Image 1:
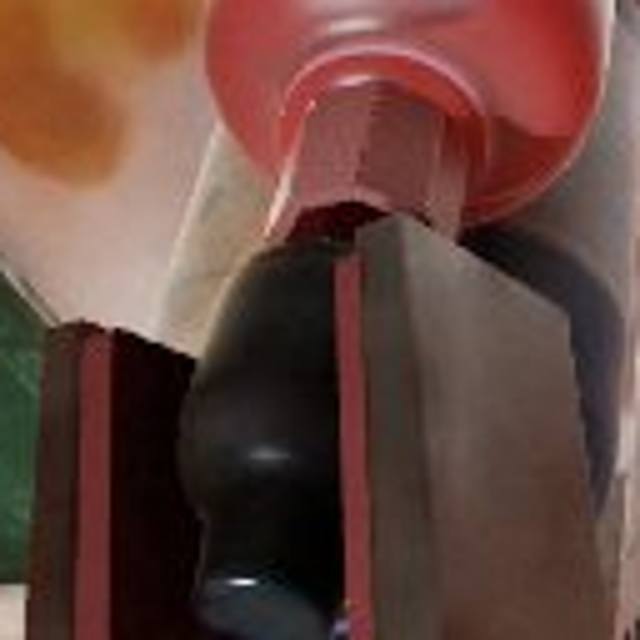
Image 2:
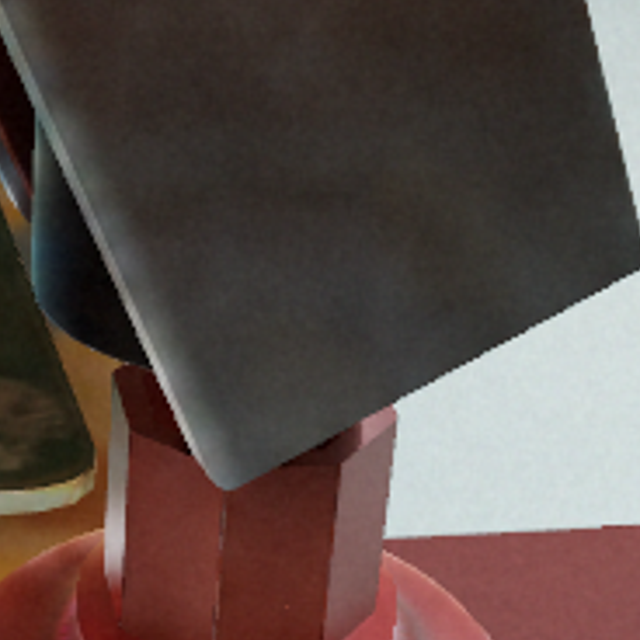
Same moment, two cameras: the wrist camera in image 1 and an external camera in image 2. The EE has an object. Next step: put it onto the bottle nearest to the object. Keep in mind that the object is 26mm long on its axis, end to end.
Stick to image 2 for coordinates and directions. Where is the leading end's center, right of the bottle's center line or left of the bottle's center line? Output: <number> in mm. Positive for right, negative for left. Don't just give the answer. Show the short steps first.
Leading end at [226, 292], bottle at [255, 394]
Gap along the axis ≈ 5.5 mm
Pushed straight on, it lands at [219, 387]
Its miss has a component of 36.2 px left
Scale that way ≈ 19.6 px/mm
Offset = 36.2 / 19.6 = 1.8 mm
Final answer: -1.8

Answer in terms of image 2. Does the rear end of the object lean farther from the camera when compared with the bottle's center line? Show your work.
Leading end at [226, 292]
10 mm back along its center line: [235, 106]
If it were straight, that would be at [239, 109]
The difference has a component of 2.7 px farther from the camera
At about 8.54 px/mm, that's 2.7 / 8.54 = 0.3 mm
Its rear end leans asin(0.3 / 10) = 2° that way, so its leading end points closer to the camera
Final answer: yes
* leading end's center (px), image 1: [343, 324]
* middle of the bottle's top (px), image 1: [356, 255]
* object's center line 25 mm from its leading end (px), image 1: [269, 607]
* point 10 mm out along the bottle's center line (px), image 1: [333, 352]
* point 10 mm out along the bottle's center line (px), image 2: [269, 220]
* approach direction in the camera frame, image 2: [-0.12, 0.85, 0.52]
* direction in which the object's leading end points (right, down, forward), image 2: [-0.10, 0.87, 0.49]
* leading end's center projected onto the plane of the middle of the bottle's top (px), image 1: [355, 271]

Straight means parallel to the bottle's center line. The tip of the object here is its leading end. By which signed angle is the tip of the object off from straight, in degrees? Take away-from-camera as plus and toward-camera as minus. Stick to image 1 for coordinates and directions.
-2°

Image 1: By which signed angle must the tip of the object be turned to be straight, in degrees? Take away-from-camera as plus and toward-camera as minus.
+2°
